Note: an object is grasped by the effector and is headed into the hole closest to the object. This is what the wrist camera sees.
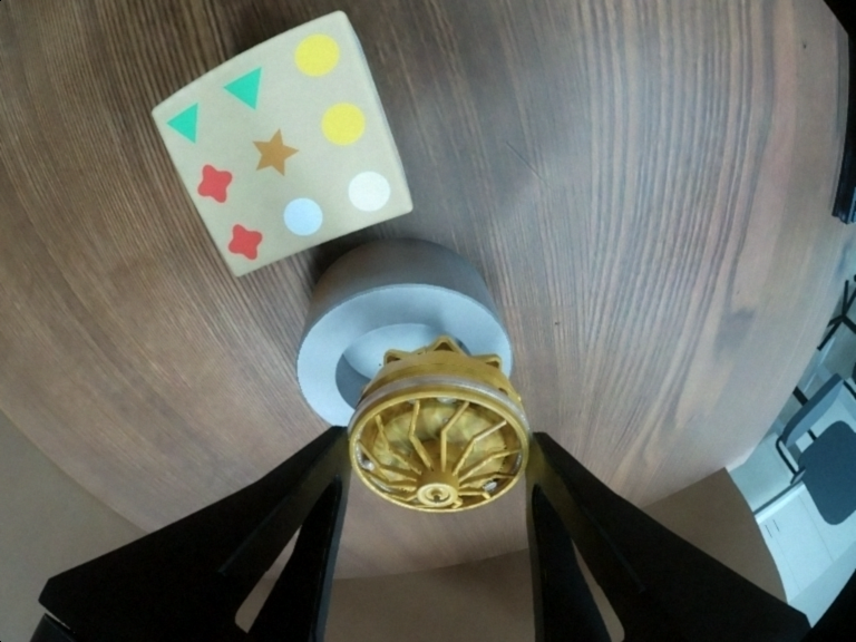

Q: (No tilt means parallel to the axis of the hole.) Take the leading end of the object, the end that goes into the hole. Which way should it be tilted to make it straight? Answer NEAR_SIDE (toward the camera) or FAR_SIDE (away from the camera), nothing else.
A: NEAR_SIDE
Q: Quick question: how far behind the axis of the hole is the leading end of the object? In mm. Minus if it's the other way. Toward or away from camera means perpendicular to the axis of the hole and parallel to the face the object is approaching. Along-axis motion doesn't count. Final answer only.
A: -7.6
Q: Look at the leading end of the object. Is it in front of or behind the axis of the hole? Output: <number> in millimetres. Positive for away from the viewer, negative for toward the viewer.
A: -7.6
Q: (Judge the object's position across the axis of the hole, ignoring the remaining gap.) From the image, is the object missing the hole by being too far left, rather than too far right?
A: No
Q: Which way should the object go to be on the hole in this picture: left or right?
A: left
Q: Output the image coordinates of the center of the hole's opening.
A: (405, 380)
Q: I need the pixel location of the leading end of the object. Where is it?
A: (440, 404)
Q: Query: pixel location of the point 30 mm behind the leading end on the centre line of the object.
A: (437, 477)
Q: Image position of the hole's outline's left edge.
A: (336, 388)
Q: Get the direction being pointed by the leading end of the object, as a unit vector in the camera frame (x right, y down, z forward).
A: [0.05, -0.44, 0.89]
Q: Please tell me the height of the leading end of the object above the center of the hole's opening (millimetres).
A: 19.9 mm
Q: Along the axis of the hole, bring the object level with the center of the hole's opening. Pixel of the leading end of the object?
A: (432, 361)
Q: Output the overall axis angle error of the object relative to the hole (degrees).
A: 14°
